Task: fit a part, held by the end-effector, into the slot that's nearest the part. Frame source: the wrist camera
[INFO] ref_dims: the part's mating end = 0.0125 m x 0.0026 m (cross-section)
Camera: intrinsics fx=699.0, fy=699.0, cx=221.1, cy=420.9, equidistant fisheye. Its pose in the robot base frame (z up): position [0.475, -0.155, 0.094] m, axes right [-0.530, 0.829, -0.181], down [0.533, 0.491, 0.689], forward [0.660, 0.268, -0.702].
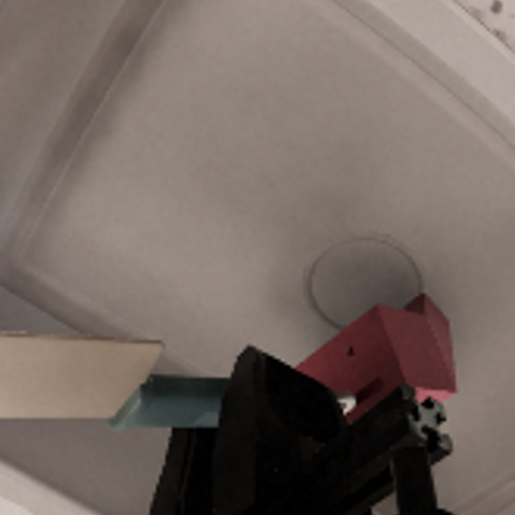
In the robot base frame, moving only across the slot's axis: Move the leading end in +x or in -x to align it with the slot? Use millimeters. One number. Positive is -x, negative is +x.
2.7
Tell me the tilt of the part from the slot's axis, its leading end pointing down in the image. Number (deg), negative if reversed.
-1
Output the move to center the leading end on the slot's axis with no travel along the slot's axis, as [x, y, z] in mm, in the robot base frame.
[-2.7, -1.9, -2.9]
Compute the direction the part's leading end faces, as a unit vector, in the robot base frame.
[0.01, 0.82, -0.57]
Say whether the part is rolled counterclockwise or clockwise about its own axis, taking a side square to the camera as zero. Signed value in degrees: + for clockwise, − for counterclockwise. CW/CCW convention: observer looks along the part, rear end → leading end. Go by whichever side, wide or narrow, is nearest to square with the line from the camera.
-33
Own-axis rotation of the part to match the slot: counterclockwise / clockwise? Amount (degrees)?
5° clockwise
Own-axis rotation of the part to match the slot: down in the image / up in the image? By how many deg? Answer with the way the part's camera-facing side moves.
5° down
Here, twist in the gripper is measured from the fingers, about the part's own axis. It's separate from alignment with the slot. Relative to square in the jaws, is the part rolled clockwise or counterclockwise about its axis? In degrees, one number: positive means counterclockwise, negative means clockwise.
-1
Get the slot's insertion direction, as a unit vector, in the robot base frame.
[0.00, 0.84, -0.54]
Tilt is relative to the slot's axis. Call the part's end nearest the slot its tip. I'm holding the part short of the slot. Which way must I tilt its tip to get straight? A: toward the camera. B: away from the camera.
A
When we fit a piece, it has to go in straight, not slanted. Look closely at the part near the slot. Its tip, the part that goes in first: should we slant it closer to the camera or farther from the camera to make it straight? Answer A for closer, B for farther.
A
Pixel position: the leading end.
(348, 407)
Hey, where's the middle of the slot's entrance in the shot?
(365, 392)
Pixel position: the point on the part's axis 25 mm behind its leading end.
(283, 404)
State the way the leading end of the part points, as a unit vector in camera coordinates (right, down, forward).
[0.78, 0.01, 0.63]
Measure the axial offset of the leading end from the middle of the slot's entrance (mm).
6.4
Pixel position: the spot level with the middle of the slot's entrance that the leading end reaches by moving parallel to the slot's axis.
(364, 408)
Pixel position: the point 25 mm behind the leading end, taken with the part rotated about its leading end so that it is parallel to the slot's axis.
(281, 402)
